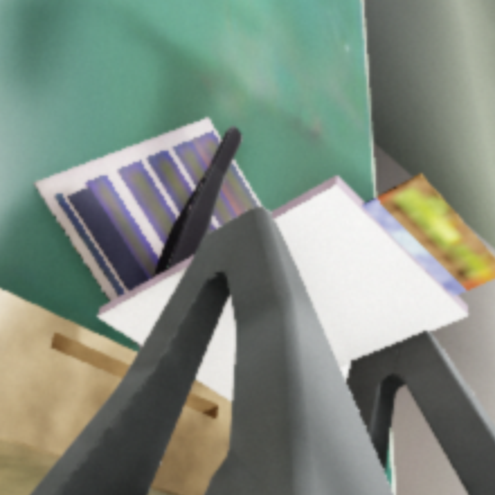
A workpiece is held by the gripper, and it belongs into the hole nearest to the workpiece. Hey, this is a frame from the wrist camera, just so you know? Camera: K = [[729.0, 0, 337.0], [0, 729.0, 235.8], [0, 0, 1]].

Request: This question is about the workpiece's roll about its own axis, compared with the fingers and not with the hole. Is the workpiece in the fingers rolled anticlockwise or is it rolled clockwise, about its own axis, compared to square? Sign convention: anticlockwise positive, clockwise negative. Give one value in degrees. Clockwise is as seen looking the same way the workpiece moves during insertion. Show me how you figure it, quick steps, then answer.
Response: Across its leading end, its midline runs from [98, 311] to [241, 403]
Square in the fingers, that would run from [96, 320] to [241, 396]
So it's rolled about 5° clockwise
=> -5
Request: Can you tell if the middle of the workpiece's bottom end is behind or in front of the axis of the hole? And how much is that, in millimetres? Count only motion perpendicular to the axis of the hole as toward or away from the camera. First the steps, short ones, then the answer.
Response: Leading end at [175, 361], hole at [142, 378]
Gap along the axis ≈ 4.8 mm
Pushed straight in, it lands at [161, 367]
Its miss has a component of 22.6 px away from the viewer
Scale that way ≈ 3.38 px/mm
Offset = 22.6 / 3.38 = 6.7 mm
=> behind, 6.7 mm
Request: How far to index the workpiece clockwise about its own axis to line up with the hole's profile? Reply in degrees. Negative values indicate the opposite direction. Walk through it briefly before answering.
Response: Across its leading end, its midline runs from [98, 311] to [241, 403]
Matched to the hole, that would run from [96, 320] to [241, 395]
So it's rolled about 6° clockwise
=> -6
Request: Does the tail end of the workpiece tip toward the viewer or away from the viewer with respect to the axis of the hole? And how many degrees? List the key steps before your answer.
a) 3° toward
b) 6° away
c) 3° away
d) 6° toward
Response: If it were straight, the workpiece would be seen about 45° from end-on
It's seen about 48° from end-on
Its tail end leans 48 - 45 = 3° away from the viewer, so its leading end points toward the viewer
=> c
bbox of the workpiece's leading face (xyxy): [97, 307, 241, 408]
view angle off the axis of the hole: 42°
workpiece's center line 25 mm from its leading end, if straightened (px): [253, 324]
